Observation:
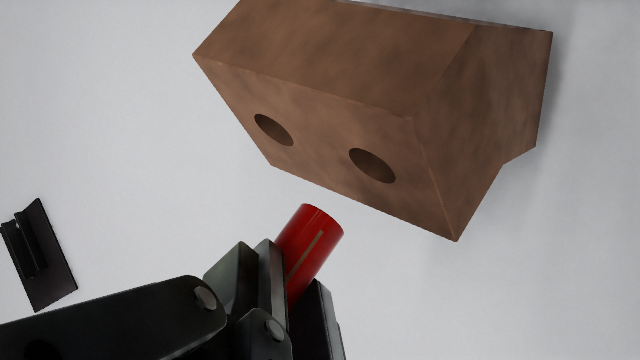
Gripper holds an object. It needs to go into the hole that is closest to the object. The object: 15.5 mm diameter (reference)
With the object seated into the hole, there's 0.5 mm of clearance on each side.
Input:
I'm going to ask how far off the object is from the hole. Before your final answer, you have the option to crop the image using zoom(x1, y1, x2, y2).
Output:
zoom(240, 140, 440, 340)
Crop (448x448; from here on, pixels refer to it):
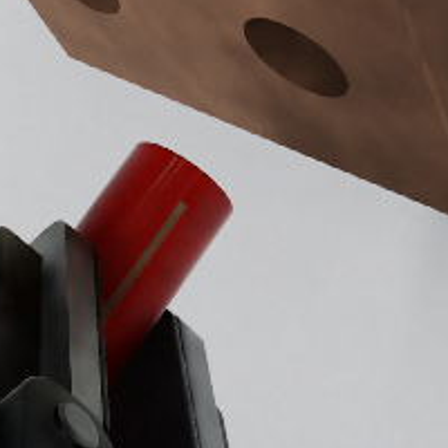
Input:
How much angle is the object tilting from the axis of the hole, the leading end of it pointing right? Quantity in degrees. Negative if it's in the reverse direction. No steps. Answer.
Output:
1
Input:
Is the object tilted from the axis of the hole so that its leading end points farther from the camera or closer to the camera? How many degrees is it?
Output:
Farther, 1 degree
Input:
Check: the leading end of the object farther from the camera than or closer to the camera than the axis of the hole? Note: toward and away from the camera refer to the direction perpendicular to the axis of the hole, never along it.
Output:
Farther
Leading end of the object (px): (185, 177)
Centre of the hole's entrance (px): (295, 58)
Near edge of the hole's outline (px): (310, 38)
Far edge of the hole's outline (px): (282, 76)
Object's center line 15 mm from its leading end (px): (118, 270)
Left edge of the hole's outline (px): (244, 23)
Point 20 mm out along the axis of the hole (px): (213, 176)
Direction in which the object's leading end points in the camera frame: [0.56, -0.76, 0.32]
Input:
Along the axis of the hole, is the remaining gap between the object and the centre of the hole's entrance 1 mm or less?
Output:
No
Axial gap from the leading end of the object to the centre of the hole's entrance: 21.8 mm
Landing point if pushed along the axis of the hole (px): (274, 50)
